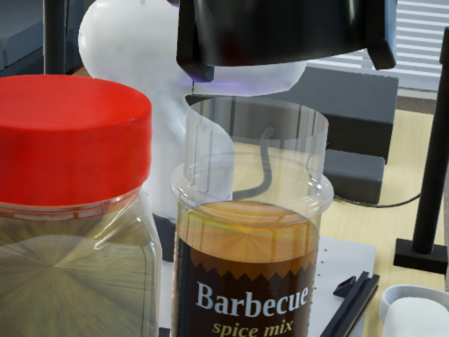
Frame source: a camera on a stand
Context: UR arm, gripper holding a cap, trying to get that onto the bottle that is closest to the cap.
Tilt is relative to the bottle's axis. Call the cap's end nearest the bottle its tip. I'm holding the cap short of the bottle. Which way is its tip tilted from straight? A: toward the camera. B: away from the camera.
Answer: A
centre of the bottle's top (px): (252, 176)

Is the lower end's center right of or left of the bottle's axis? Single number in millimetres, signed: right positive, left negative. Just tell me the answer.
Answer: 7

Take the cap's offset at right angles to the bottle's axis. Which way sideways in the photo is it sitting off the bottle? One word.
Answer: right
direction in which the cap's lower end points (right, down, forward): [0.12, 0.96, 0.24]
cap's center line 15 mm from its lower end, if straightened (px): (292, 4)
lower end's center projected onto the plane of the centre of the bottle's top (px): (274, 175)
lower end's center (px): (287, 51)
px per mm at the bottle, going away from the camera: 1.1
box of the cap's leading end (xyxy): [201, 38, 374, 66]

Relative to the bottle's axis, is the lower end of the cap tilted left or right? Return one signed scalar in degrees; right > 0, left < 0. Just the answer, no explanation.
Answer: 11

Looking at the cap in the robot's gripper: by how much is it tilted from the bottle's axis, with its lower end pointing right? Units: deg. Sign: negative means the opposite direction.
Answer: 11
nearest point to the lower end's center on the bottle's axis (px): (263, 51)

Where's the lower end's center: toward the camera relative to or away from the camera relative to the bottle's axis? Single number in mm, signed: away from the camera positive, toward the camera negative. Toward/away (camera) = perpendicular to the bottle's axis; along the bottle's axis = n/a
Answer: 3
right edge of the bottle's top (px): (331, 184)
